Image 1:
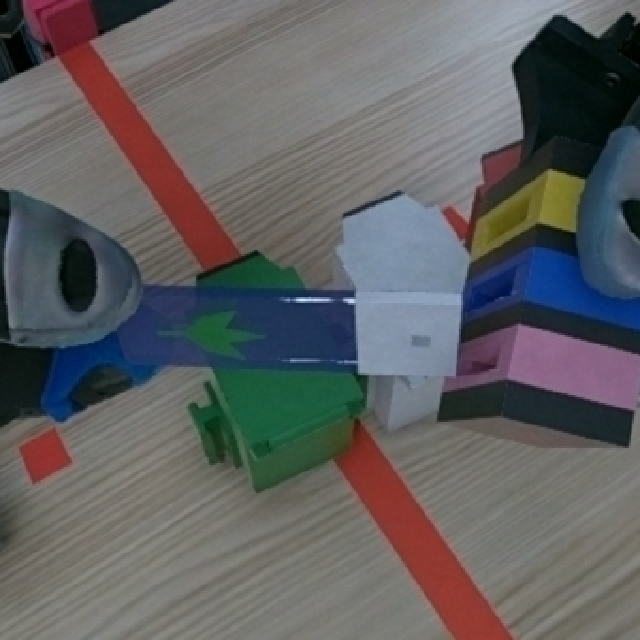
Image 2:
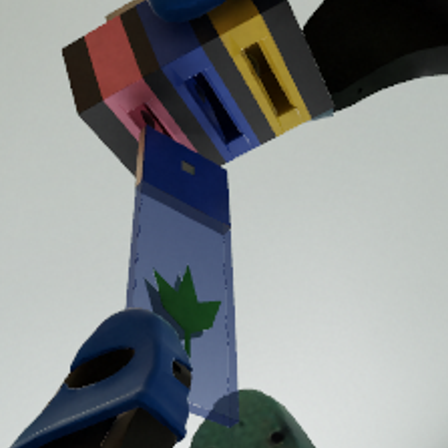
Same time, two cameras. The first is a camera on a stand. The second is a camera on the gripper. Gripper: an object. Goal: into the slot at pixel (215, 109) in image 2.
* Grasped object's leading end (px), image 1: (460, 336)
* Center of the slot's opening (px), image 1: (490, 290)
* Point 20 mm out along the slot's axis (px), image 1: (403, 268)
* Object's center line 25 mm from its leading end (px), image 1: (343, 332)
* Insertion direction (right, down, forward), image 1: [0.96, 0.24, 0.12]
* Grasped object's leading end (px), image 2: (184, 151)
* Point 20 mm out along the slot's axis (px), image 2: (239, 165)
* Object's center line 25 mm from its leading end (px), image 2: (184, 217)
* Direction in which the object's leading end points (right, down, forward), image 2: [0.06, -0.68, 0.73]
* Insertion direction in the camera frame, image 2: [-0.22, -0.77, 0.60]
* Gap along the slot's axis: 5.5 mm
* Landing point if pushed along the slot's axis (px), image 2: (179, 136)
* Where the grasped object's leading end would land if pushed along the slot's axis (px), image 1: (484, 342)

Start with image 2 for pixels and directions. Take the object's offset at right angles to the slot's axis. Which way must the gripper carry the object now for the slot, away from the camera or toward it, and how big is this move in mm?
Toward the camera, 4.6 mm.

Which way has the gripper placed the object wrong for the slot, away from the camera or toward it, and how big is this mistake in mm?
Away from the camera, 4.6 mm.

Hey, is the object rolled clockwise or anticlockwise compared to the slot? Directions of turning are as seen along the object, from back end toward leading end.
Anticlockwise

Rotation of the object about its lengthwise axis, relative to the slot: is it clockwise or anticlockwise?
Anticlockwise

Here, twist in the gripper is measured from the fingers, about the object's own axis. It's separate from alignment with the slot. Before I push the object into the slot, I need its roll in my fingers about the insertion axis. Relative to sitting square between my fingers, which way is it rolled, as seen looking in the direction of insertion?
Counterclockwise

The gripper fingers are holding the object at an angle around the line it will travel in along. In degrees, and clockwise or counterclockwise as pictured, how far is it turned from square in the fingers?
14 degrees, counterclockwise

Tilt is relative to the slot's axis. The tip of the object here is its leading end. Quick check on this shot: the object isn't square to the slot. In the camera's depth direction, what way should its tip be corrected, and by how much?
Toward the camera, 14°

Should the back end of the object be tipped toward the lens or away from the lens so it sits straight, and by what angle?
Away from the lens, 14°

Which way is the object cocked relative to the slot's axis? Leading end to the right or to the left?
Right

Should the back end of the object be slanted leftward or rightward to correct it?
It should be slanted rightward.
